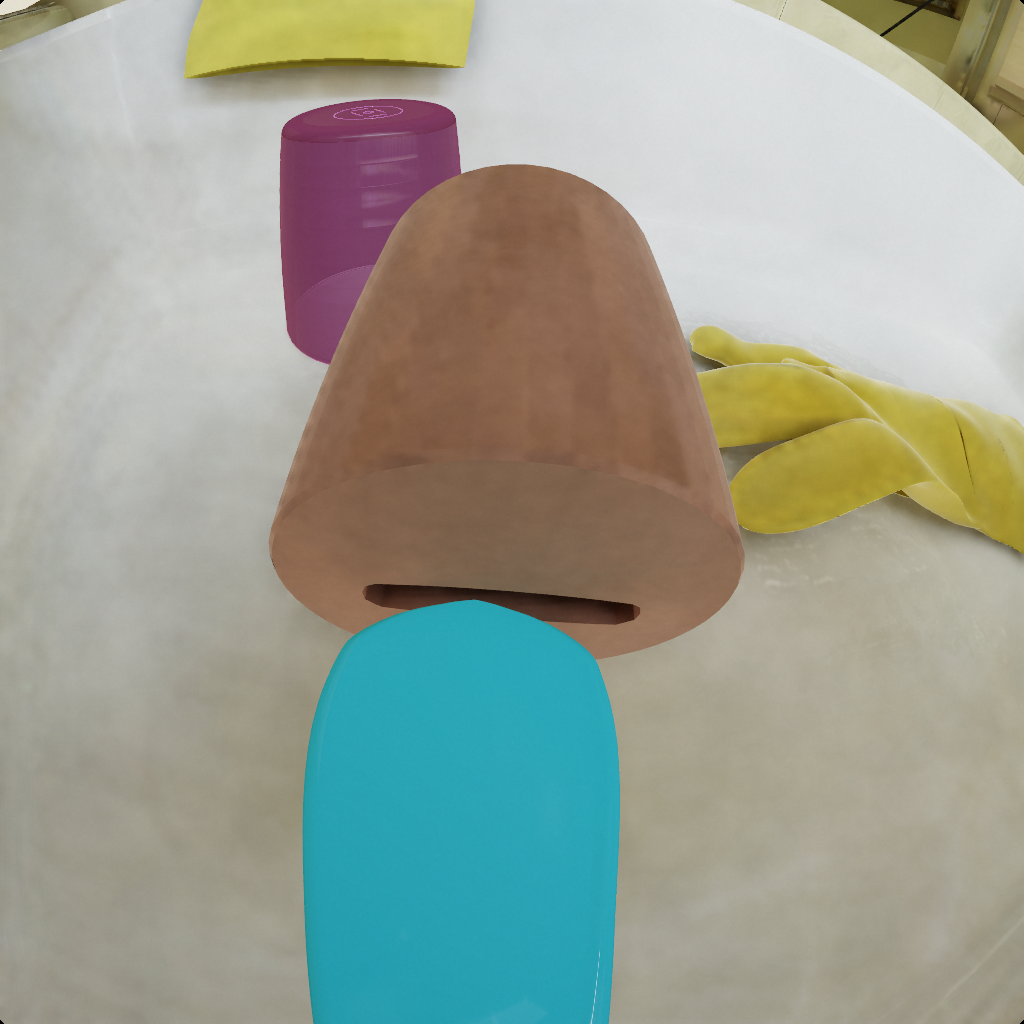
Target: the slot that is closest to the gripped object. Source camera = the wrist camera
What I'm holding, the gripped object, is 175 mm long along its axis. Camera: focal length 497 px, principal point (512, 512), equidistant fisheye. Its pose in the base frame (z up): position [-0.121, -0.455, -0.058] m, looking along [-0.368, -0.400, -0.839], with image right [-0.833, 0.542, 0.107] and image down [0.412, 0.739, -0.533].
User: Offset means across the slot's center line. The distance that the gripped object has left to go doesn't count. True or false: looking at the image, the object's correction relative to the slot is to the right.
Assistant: True
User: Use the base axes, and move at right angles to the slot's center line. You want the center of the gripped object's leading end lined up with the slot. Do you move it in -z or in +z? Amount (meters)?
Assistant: -z, 0.0002 m
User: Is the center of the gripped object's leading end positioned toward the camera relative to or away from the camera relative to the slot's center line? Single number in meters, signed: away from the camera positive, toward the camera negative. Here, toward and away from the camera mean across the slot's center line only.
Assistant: -0.0003
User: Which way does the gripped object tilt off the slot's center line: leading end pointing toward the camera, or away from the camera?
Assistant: Away
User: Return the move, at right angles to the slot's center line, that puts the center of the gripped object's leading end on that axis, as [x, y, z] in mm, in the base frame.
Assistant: [-2.5, 1.8, -0.2]
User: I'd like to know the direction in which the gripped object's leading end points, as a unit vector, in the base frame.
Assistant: [-0.54, -0.83, -0.15]
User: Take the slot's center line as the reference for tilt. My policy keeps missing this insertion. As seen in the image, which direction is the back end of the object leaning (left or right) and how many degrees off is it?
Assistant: Right, 1.9 degrees
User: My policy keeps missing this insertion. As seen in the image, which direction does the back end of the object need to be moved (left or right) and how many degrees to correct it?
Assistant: Left, 1.9 degrees
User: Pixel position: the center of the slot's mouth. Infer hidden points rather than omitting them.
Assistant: (504, 605)
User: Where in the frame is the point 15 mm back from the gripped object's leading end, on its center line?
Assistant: (467, 768)
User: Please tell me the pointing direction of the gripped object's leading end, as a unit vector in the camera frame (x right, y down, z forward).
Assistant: [-0.01, -0.76, 0.65]
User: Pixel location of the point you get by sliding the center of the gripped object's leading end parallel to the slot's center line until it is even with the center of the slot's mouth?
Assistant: (472, 602)
